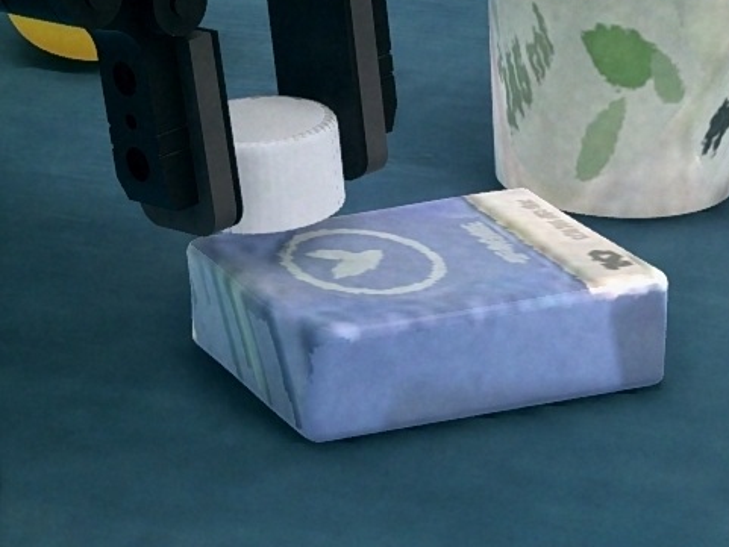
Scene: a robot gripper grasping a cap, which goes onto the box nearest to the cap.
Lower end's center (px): (264, 205)
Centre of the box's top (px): (424, 253)
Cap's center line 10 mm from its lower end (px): (260, 154)
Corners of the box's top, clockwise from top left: (181, 236), (526, 183), (669, 271), (309, 332)
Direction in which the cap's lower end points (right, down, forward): [0.06, 0.92, 0.38]
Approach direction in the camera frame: [-0.05, 0.93, 0.37]
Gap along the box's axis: 8.3 mm
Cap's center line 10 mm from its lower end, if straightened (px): (266, 154)
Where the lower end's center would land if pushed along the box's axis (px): (263, 247)

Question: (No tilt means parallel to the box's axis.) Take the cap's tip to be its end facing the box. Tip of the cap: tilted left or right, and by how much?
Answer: Right by 6.2°

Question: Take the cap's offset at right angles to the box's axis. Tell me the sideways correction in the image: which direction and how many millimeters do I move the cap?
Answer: Right, 29.9 mm
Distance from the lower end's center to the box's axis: 29.9 mm
